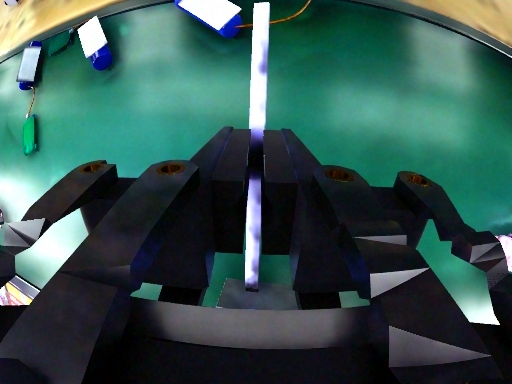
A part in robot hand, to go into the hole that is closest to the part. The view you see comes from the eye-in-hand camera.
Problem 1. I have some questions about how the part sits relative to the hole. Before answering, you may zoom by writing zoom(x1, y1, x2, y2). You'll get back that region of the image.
zoom(200, 210, 300, 310)
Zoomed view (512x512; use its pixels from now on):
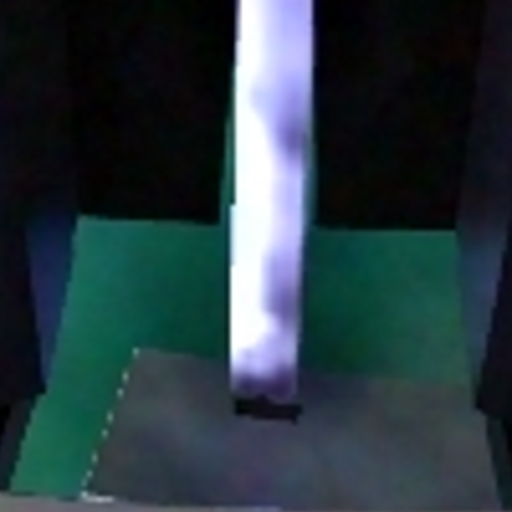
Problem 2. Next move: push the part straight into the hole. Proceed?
No. Tilt the part's tail end 4° towards the camera, pivoting on its leading end. Roll it 7° counterclockwise, as seen from its tail end. Then push it straight in.
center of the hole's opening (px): (265, 409)
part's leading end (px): (263, 390)
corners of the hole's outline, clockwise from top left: (233, 396), (301, 405), (297, 422), (228, 414)
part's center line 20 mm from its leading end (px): (269, 232)
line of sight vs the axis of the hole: 46°
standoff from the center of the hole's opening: 3 mm
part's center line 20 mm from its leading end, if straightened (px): (268, 241)
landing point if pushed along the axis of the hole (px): (263, 408)
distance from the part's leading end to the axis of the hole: 0 mm
